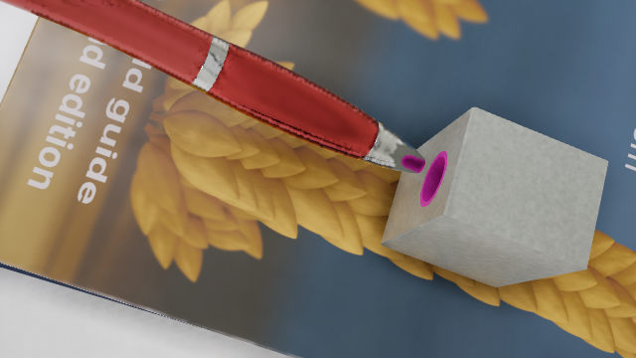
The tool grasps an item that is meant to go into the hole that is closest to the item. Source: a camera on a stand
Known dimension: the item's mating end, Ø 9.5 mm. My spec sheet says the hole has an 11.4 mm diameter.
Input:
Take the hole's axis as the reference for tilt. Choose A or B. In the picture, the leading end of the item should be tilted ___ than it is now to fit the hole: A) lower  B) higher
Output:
B
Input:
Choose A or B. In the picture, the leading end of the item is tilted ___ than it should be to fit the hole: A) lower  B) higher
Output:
A
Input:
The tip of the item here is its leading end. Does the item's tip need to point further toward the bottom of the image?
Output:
No
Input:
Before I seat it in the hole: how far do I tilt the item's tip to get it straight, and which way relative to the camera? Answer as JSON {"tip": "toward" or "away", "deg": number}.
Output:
{"tip": "toward", "deg": 12.4}
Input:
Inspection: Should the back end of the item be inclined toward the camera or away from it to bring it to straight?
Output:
The back end should be inclined 12.4° away from the camera.
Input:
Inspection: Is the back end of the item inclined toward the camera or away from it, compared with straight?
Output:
The back end is inclined 12.4° toward the camera.
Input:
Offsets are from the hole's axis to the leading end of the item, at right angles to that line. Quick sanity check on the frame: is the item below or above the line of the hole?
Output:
Above
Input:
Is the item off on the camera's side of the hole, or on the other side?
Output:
the other side
